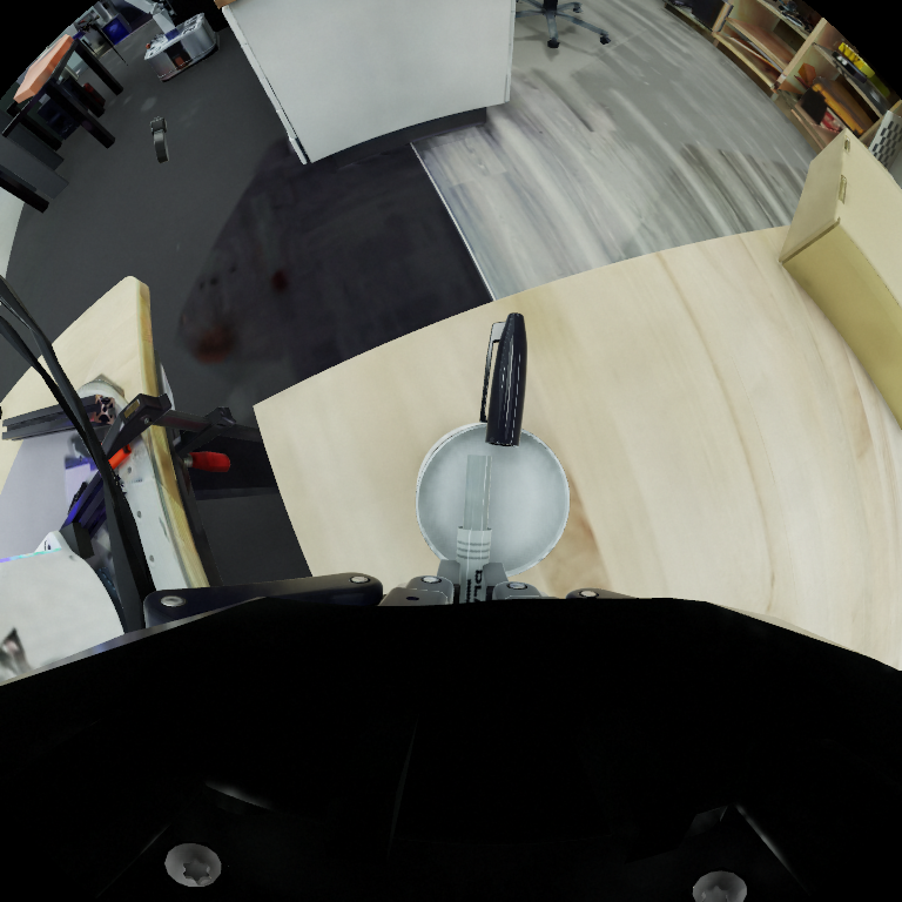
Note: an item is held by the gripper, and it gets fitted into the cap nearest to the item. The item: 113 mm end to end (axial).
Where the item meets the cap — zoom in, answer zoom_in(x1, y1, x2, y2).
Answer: zoom_in(420, 390, 560, 530)
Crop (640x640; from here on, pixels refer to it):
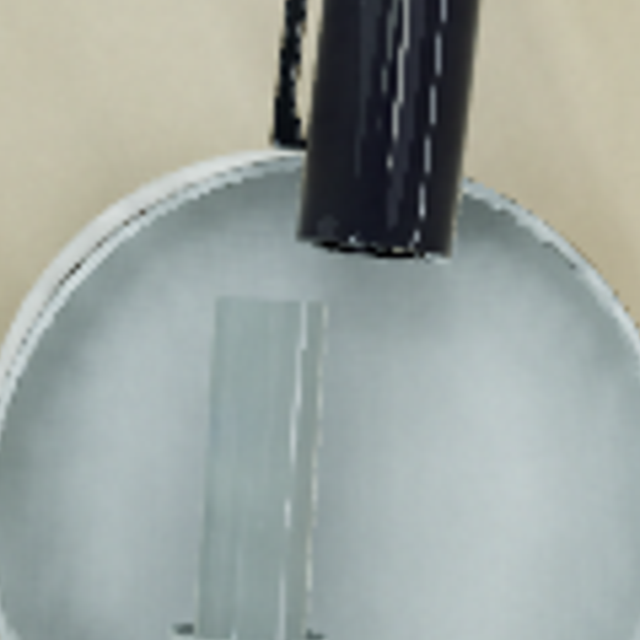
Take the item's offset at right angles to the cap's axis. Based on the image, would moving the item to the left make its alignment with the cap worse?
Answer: Yes
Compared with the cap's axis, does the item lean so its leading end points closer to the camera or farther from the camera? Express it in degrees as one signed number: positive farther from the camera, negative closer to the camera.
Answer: +1
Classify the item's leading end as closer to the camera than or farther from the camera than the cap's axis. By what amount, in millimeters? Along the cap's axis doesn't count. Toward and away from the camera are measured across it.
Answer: Hard to tell from this view: somewhere between 14.0 mm closer and 10.0 mm farther. A closer look or another angle would help.
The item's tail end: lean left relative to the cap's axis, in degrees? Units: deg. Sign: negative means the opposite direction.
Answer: -4
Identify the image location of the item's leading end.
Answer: (269, 301)
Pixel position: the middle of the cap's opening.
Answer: (372, 251)
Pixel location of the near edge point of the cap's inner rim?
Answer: (375, 247)
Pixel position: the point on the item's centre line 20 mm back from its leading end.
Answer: (254, 552)
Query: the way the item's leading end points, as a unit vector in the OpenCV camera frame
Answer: [0.06, -1.00, 0.06]
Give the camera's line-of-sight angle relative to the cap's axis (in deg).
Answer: 86°
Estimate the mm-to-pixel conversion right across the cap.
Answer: 12.4
